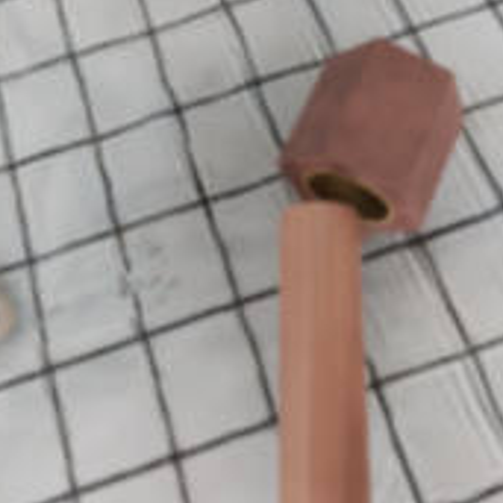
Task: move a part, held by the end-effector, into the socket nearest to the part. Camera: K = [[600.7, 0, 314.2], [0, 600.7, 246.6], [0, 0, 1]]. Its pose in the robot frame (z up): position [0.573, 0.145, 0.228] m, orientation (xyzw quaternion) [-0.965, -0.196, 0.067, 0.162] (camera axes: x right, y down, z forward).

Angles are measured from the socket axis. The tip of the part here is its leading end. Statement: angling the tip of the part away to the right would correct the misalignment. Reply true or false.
true
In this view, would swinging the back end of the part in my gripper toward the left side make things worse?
No
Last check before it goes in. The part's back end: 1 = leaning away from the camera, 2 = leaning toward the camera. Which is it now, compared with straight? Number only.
2
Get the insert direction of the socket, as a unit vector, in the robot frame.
[0.00, 1.00, 0.00]
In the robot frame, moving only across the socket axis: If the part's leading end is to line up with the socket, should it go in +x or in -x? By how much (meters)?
0.007 m +x
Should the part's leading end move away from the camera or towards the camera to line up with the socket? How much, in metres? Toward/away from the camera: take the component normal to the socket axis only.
Hard to tell from this view: probably between 0.007 m towards and 0.004 m away. A closer look or another angle would help.
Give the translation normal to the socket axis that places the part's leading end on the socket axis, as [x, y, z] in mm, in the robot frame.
[6.8, 0.0, 2.2]
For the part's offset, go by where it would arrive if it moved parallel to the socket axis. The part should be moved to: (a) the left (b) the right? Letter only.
b
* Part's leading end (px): [318, 214]
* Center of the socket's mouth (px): [347, 198]
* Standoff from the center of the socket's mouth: 0.008 m
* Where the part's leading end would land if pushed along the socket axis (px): [328, 193]
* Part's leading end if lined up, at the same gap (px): [337, 219]
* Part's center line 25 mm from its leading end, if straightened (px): [287, 283]
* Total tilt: 24.6°
